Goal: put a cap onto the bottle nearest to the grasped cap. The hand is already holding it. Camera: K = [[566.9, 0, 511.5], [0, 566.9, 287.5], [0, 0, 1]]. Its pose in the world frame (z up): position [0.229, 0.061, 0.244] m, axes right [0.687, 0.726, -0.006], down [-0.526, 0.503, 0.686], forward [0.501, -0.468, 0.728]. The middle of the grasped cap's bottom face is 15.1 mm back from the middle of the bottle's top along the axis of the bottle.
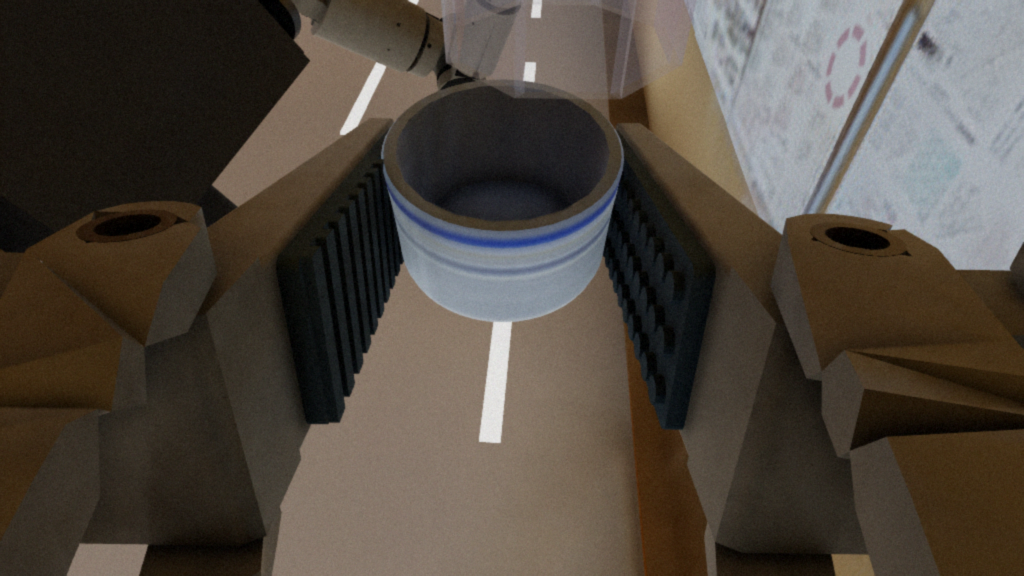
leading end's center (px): (502,145)
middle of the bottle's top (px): (562,43)
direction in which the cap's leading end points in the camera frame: [0.01, -0.62, -0.79]
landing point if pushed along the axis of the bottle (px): (502,36)
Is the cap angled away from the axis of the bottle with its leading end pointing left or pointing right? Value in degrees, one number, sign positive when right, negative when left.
+0.6
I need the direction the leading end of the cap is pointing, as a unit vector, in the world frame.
[-0.06, 0.07, -1.00]
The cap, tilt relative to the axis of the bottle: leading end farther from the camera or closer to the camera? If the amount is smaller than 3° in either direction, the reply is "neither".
closer
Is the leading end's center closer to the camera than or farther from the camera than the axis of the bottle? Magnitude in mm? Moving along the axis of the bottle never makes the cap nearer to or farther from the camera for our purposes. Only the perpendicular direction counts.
farther, 1.5 mm
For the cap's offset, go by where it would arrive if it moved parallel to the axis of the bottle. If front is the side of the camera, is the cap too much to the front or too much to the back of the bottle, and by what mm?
Too much to the back, 1.5 mm.
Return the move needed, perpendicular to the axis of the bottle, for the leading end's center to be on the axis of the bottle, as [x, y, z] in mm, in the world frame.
[3.6, 6.5, 0.0]
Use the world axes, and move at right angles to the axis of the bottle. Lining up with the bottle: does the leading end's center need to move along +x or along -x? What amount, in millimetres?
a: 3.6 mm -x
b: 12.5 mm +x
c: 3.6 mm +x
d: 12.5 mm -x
c
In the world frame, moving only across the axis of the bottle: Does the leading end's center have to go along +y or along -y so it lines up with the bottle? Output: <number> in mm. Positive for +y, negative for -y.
+6.5
